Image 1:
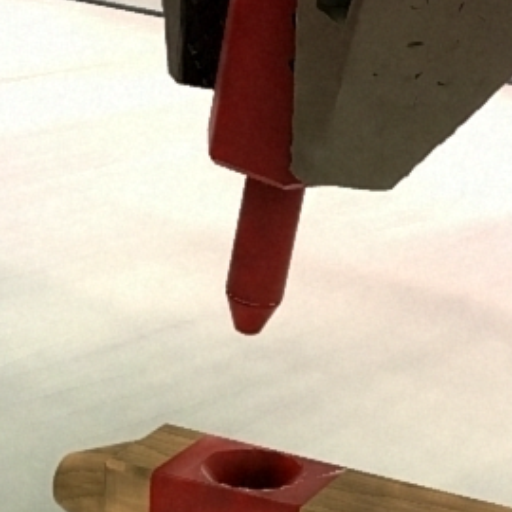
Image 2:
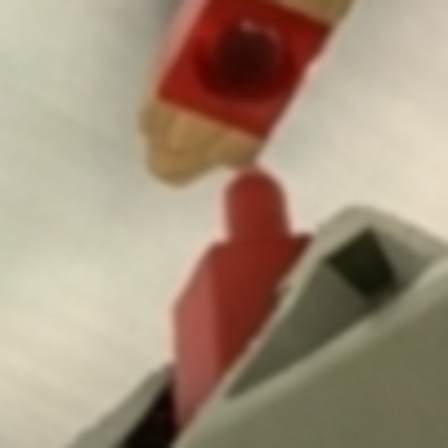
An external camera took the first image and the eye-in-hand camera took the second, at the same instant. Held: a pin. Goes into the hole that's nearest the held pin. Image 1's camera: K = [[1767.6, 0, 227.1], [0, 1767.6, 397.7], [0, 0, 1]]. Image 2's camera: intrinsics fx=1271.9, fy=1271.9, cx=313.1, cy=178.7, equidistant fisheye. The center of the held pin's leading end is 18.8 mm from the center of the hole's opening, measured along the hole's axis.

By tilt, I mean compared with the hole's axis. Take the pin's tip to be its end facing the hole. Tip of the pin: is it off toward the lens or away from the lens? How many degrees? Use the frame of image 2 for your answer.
Away from the lens, 7°
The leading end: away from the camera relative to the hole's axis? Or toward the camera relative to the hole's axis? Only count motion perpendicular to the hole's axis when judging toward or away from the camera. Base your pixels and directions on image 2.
away
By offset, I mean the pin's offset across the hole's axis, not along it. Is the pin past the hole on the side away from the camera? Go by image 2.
Yes
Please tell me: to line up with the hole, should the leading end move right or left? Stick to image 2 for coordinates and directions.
left
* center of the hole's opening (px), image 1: (252, 468)
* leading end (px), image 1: (246, 330)
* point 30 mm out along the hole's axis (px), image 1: (267, 236)
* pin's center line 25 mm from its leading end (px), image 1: (284, 135)
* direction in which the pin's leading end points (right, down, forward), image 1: [-0.17, 0.86, 0.48]
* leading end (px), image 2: (251, 174)
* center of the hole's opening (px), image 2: (244, 63)
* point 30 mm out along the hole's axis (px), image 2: (225, 231)
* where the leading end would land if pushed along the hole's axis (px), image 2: (260, 75)
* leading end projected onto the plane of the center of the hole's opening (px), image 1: (237, 474)
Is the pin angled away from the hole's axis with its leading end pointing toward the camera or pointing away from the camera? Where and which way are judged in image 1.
away
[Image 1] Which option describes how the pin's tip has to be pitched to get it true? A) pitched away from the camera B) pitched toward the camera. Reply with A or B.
B
